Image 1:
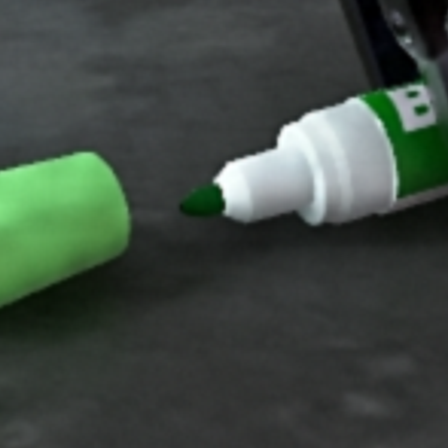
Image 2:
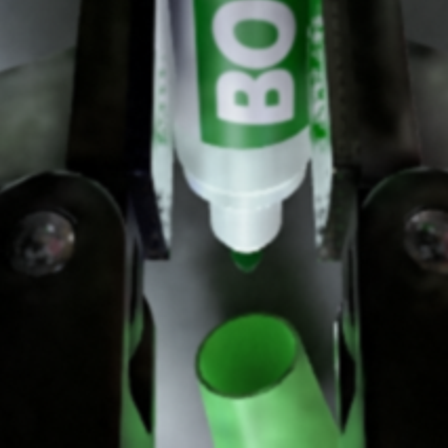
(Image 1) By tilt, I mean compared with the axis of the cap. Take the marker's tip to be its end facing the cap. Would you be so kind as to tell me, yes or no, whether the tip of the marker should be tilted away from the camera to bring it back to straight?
No
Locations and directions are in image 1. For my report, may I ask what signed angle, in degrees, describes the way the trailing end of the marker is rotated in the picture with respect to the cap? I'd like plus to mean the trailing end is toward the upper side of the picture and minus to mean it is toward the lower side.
-3°
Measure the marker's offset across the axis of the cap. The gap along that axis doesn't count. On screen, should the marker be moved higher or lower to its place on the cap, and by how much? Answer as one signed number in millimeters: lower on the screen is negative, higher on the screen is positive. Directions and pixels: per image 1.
+4 mm
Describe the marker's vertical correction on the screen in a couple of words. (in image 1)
Move it up
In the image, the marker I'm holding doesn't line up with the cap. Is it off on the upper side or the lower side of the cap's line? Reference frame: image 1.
lower
